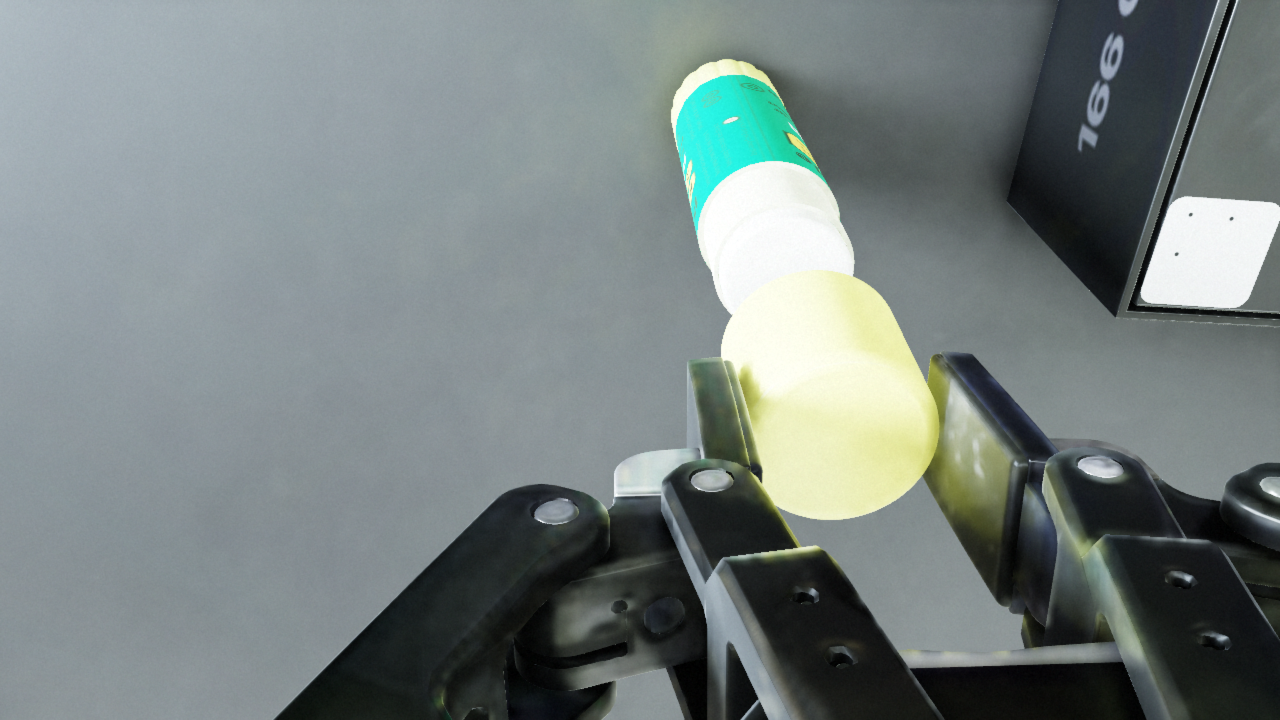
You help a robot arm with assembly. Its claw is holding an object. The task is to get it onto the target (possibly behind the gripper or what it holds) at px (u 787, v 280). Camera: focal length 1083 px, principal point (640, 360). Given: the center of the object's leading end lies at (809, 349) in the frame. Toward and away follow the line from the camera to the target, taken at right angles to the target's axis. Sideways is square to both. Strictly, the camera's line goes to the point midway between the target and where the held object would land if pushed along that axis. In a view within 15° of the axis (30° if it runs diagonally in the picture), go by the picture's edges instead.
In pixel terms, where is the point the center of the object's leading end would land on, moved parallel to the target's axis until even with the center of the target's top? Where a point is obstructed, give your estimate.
(791, 301)

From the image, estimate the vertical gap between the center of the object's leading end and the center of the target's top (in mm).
19 mm

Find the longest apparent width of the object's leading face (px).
179 px

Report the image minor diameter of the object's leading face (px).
151 px

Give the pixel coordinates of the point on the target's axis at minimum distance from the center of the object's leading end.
(805, 327)

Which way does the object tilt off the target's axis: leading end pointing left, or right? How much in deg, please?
right, 0.8°

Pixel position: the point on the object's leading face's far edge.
(834, 418)

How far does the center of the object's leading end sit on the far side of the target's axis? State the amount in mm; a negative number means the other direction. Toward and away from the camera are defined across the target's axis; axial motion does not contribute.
4

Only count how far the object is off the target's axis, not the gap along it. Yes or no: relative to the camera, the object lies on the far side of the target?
Yes
